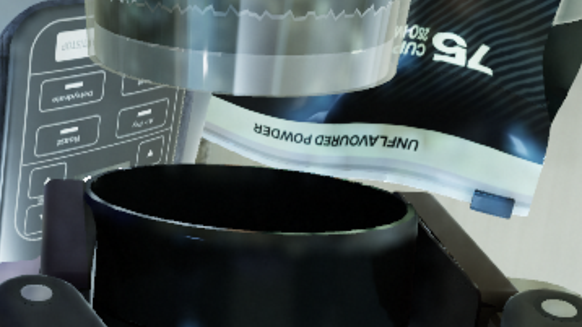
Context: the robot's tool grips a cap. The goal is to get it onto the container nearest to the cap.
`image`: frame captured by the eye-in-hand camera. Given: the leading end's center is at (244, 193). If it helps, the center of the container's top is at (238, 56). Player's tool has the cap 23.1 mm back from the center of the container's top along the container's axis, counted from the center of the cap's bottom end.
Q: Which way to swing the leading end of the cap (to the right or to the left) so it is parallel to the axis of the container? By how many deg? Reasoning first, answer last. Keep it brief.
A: Leading end at (244, 193)
10 mm back along its center line: (240, 251)
If it were straight, that would be at (240, 248)
The difference has a component of 0.8 px to the right
At about 6.04 px/mm, that's 0.8 / 6.04 = 0.1 mm
Its back end leans asin(0.1 / 10) = 1° that way, so its leading end points to the left
Answer: 1° right
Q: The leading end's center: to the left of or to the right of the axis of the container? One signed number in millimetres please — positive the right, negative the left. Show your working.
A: Leading end at (244, 193), container at (238, 56)
Gap along the axis ≈ 23.1 mm
Pushed straight on, it lands at (254, 58)
Its miss has a component of 16.7 px to the right
Scale that way ≈ 6.34 px/mm
Offset = 16.7 / 6.34 = 2.6 mm
Answer: 2.6
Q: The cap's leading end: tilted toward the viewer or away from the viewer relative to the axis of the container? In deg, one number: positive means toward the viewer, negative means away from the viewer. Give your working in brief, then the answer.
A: Leading end at (244, 193)
10 mm back along its center line: (240, 251)
If it were straight, that would be at (240, 248)
The difference has a component of 3.9 px toward the viewer
At about 2.44 px/mm, that's 3.9 / 2.44 = 1.6 mm
Its back end leans asin(1.6 / 10) = 9° that way, so its leading end points away from the viewer
Answer: -9
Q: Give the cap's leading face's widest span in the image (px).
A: 338
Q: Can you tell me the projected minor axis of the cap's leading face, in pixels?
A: 68
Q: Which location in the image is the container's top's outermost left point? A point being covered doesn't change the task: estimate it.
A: (87, 46)
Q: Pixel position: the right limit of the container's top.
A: (397, 66)
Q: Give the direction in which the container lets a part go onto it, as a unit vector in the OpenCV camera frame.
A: [0.02, -0.96, -0.28]
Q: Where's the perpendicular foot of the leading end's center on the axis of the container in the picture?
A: (228, 190)
